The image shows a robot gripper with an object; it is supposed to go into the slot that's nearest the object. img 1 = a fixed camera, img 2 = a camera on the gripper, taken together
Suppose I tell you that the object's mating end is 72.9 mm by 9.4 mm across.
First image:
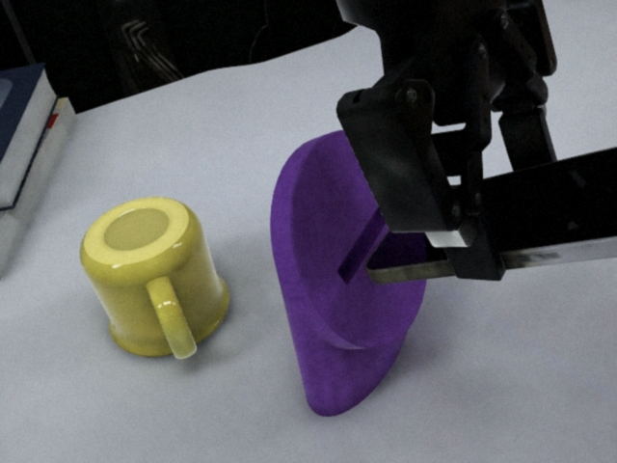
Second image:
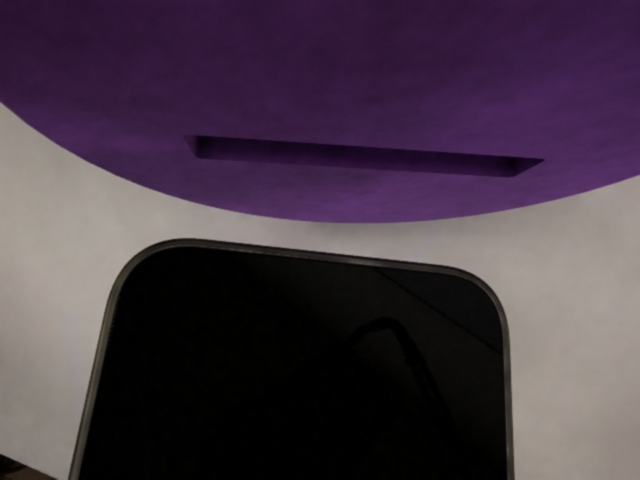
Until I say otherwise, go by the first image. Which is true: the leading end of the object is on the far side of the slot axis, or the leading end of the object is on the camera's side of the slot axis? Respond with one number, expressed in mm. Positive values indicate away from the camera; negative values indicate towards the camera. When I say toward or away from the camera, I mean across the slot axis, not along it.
-9

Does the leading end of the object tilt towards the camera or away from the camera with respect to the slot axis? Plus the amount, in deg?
5° away

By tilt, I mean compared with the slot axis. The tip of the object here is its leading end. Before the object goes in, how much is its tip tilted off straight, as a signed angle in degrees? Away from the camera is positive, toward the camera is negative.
+5°

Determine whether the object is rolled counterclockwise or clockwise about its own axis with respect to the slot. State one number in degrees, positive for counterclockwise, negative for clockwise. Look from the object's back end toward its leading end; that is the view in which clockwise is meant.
-2

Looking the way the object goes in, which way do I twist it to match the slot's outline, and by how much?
Counterclockwise, 2°

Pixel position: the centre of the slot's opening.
(368, 236)

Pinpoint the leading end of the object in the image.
(390, 238)

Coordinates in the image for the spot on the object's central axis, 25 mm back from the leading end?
(426, 231)

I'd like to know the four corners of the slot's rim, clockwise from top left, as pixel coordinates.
(387, 193), (395, 207), (347, 286), (336, 270)

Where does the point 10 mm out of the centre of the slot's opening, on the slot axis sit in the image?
(381, 234)

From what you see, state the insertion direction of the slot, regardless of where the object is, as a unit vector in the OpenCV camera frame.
[-0.73, 0.16, 0.67]

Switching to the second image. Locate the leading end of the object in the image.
(323, 255)

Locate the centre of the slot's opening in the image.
(367, 158)

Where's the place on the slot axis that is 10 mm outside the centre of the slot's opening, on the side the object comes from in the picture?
(367, 203)

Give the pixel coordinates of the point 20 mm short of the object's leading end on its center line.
(314, 360)

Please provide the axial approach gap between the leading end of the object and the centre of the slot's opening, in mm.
22

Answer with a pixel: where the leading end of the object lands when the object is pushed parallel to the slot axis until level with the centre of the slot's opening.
(326, 152)

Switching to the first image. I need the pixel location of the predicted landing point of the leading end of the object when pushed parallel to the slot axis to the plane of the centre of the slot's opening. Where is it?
(360, 244)
